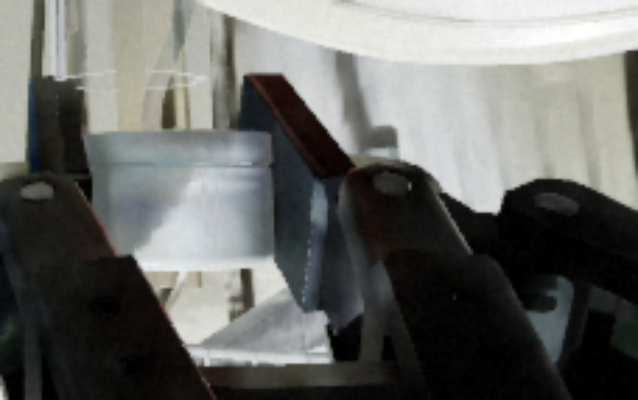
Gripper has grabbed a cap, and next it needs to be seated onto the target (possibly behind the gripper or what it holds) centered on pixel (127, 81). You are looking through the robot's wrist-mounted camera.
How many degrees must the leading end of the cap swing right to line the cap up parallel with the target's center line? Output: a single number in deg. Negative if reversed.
-1
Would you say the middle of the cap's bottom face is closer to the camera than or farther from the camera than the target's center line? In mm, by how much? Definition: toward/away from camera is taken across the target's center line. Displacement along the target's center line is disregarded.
Can't tell exactly from this view: probably between 21 mm closer and 5 mm closer. I'd look again from closer, or from another side.
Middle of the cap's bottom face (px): (170, 135)
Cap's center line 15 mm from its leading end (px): (173, 234)
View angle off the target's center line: 83 deg
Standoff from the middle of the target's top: 10 mm
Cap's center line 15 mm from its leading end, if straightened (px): (174, 234)
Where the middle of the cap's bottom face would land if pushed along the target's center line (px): (167, 74)
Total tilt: 1 deg
